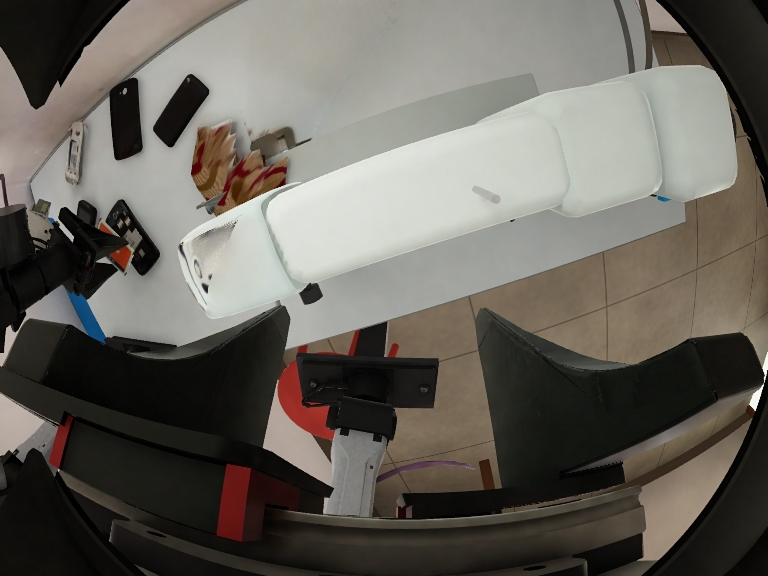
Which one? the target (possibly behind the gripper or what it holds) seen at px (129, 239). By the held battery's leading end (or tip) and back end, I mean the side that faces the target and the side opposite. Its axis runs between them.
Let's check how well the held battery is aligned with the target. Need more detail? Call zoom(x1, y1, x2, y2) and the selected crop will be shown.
zoom(70, 190, 170, 290)
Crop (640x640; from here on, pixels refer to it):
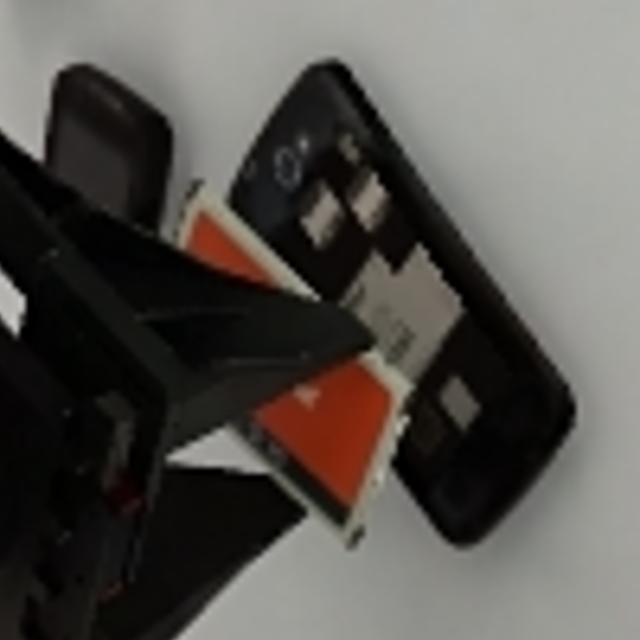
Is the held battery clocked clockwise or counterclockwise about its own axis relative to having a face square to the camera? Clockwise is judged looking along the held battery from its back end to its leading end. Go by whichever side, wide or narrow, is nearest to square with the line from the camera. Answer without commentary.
counterclockwise
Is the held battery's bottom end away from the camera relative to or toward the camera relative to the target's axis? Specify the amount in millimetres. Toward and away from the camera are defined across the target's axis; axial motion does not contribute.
Hard to tell from this view: probably between 13.0 mm toward and 2.0 mm toward. I'd look again from closer, or from another side.
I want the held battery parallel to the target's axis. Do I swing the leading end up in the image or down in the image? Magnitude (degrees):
down, 4.0°
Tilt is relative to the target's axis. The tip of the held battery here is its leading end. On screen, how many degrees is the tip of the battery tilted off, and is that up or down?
4.0°, up
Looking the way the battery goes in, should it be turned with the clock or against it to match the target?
With it
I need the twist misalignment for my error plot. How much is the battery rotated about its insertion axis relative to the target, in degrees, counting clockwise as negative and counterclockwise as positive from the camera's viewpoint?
10.8°
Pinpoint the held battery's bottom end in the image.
(275, 363)
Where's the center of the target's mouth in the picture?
(378, 313)
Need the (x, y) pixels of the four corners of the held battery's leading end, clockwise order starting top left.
(200, 178), (418, 389), (358, 545), (148, 340)
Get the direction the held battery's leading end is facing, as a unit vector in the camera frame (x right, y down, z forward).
[0.00, -0.44, 0.90]
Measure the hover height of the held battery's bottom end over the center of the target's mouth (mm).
45.4 mm
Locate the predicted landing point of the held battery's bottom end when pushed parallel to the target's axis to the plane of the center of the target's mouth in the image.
(388, 313)
